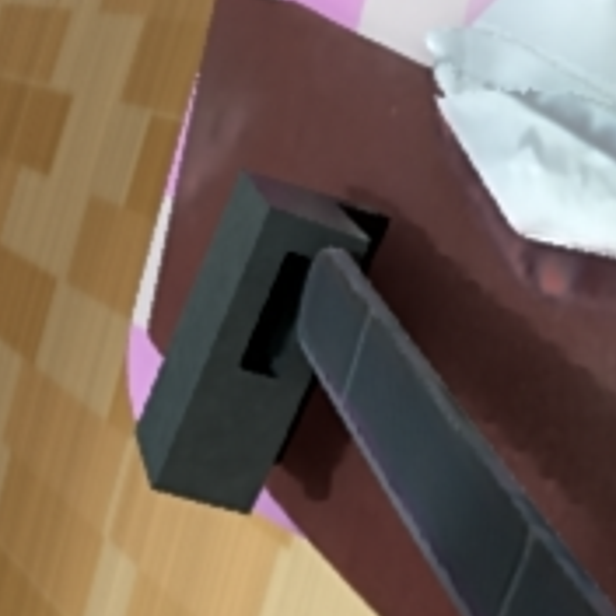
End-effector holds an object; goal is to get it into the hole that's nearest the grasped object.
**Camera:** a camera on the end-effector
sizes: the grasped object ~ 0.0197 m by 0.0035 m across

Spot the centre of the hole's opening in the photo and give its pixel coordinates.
(283, 316)
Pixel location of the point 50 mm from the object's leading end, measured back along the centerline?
(400, 415)
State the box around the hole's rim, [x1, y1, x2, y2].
[237, 249, 329, 380]
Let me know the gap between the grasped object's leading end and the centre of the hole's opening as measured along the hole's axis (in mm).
1 mm
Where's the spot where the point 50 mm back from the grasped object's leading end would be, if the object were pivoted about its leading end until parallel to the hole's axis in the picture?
(394, 391)
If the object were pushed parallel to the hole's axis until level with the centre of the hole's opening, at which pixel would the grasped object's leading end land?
(312, 280)
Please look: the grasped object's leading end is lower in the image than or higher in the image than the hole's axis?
Higher
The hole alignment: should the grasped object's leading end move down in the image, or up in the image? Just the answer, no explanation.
Down
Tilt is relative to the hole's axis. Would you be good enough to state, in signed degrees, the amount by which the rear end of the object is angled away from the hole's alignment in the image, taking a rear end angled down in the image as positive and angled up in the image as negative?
+5°
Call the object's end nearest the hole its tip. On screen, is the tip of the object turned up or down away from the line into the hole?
up
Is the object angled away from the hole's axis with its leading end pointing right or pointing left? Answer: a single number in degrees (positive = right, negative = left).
-1
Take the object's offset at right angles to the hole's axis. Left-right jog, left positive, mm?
6 mm
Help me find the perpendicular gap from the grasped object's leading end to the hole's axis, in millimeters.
9 mm
